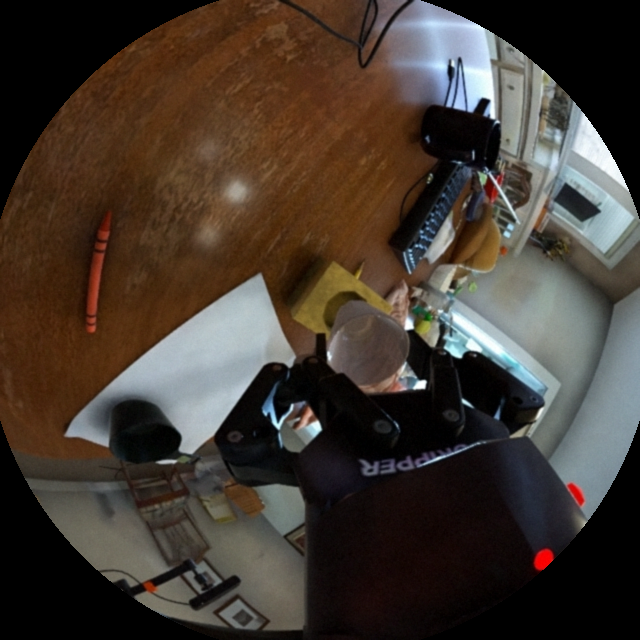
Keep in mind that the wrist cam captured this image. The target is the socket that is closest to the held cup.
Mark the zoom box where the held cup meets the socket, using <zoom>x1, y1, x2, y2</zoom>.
<zoom>300, 250, 420, 370</zoom>
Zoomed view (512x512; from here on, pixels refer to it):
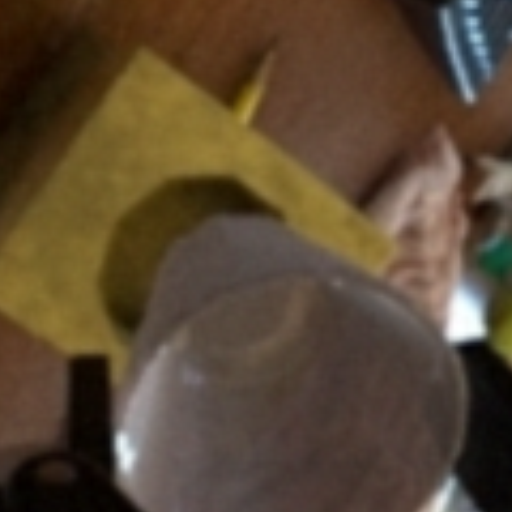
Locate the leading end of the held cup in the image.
(236, 291)
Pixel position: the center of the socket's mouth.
(200, 276)
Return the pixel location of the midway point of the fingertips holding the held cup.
(275, 388)
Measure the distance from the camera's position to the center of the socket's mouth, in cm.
22.5 cm
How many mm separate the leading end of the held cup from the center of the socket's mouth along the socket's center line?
Can't tell exactly at this size: roughly 9 to 33 mm. A closer look would help.
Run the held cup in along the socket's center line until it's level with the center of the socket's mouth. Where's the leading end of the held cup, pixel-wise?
(208, 267)
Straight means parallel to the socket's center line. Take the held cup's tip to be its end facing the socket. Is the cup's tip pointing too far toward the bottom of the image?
No
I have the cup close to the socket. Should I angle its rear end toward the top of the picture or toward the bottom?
Top
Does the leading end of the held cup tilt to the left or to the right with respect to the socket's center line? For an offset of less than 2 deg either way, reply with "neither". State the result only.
Right
